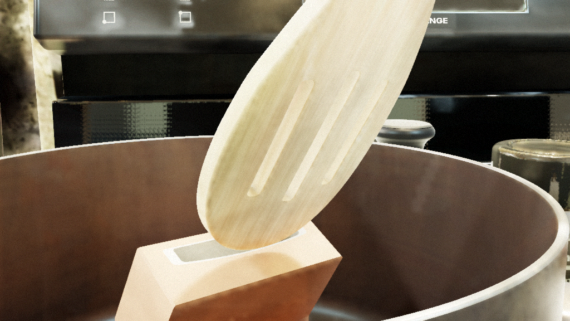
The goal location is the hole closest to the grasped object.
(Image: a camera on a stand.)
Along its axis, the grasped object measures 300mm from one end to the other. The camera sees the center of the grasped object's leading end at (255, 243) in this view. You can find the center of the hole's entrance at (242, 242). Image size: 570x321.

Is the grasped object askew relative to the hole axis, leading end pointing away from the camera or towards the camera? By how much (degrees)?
Away, 0.2°
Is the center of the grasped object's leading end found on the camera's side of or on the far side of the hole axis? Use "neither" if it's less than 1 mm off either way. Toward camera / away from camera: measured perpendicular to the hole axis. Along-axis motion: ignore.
Camera's side
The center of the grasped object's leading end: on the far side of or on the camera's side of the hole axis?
Camera's side
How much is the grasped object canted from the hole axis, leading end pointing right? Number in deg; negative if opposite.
-0.3
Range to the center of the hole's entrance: 19.0 cm
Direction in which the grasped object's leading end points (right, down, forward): [-0.36, 0.78, 0.52]
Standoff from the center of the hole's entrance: 4.1 mm
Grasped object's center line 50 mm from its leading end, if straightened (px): (317, 110)
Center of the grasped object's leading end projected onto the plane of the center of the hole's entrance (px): (251, 253)
